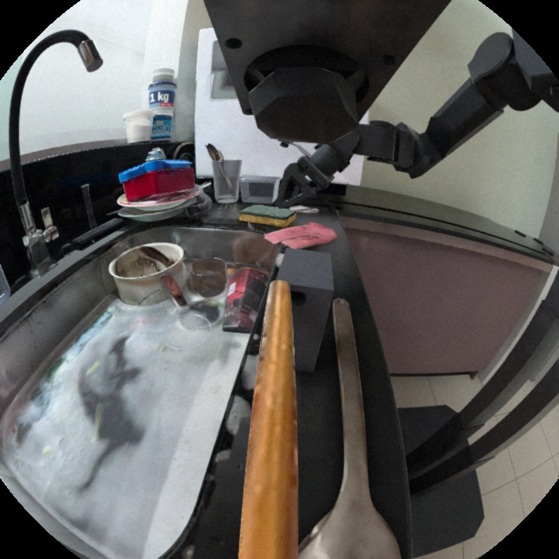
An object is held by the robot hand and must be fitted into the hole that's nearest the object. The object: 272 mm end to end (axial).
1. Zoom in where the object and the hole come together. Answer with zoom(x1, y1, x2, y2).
zoom(200, 230, 330, 360)
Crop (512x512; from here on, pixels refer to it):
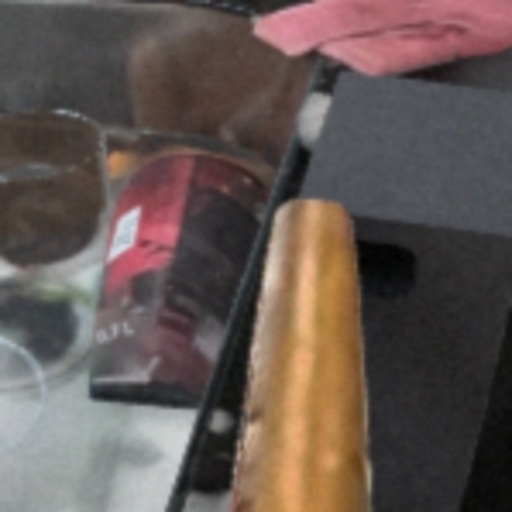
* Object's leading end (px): (312, 221)
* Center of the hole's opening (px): (369, 269)
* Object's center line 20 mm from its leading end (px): (309, 318)
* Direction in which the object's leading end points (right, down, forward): [0.02, -0.58, 0.82]
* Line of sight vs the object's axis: 37 degrees
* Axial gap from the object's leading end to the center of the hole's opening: 4.6 mm
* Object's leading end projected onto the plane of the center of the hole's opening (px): (317, 205)
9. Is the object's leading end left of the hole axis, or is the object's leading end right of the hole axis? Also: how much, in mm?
9.7 mm left
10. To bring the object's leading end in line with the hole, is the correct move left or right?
Right
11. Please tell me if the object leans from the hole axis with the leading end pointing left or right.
Left
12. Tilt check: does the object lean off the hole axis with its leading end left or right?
Left
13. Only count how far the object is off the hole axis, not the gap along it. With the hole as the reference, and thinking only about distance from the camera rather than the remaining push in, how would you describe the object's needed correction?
Further from the camera
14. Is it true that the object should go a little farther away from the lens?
Yes
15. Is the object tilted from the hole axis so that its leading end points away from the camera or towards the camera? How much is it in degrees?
4 degrees towards
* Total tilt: 9 degrees
